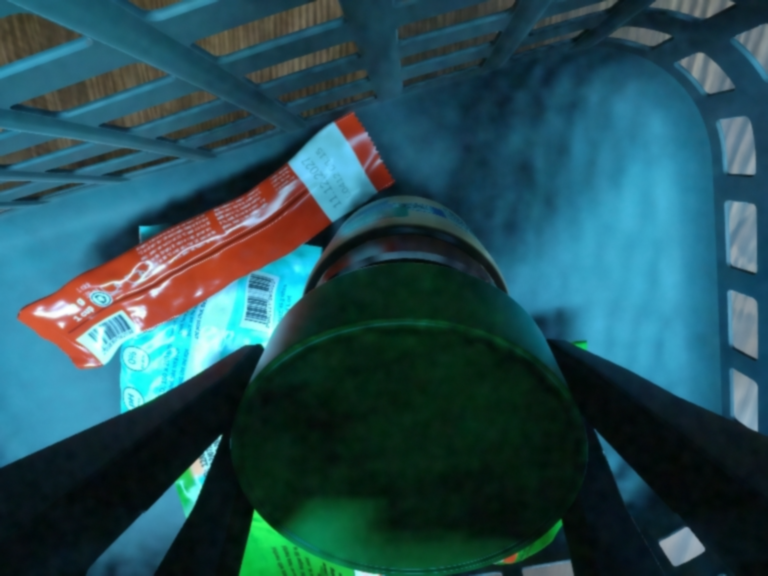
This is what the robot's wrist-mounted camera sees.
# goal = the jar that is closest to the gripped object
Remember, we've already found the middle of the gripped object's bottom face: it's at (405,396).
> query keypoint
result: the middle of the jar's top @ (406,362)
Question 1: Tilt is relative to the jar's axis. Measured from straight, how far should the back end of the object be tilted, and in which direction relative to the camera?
7°, toward the camera
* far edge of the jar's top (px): (407,456)
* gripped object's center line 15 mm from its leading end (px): (405,446)
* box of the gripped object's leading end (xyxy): [261, 262, 554, 494]
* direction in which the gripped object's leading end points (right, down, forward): [0.05, -0.44, 0.90]
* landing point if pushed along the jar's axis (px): (405,364)
